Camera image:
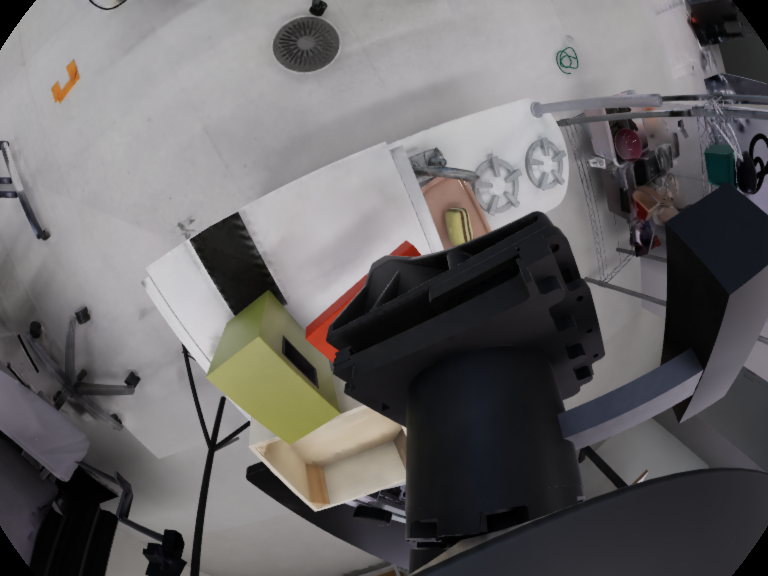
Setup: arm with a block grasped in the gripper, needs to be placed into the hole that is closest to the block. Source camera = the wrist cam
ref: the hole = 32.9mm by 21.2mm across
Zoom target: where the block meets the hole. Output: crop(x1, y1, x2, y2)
crop(240, 300, 340, 400)
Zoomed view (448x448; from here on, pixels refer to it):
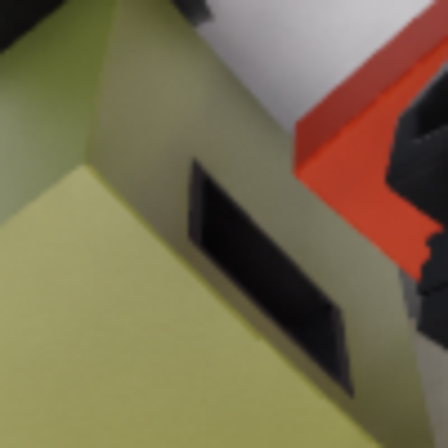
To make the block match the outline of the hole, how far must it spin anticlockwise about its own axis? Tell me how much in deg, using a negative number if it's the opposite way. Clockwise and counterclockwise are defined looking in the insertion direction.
2
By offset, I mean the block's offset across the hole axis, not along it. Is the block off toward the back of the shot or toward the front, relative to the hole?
Toward the front
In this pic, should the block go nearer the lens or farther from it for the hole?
Farther
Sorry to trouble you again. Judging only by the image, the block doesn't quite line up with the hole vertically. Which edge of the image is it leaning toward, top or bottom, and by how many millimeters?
Top, 2 mm
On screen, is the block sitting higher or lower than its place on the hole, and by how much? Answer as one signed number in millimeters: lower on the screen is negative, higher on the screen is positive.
+2 mm
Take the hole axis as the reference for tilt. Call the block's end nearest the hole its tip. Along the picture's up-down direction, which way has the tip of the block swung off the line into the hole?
Downward
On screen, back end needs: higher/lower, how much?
Lower, 5°
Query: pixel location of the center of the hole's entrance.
(270, 277)
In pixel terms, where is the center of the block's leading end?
(355, 205)
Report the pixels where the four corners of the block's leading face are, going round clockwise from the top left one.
(291, 124), (414, 232), (421, 286), (290, 174)
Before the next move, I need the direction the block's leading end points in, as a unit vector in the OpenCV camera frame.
[-0.76, 0.65, 0.07]
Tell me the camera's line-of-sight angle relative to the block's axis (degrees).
70°
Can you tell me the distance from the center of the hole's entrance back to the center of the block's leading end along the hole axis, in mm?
19 mm
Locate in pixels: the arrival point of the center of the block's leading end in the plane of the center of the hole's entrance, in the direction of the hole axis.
(259, 273)
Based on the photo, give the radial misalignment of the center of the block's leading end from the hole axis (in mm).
4 mm
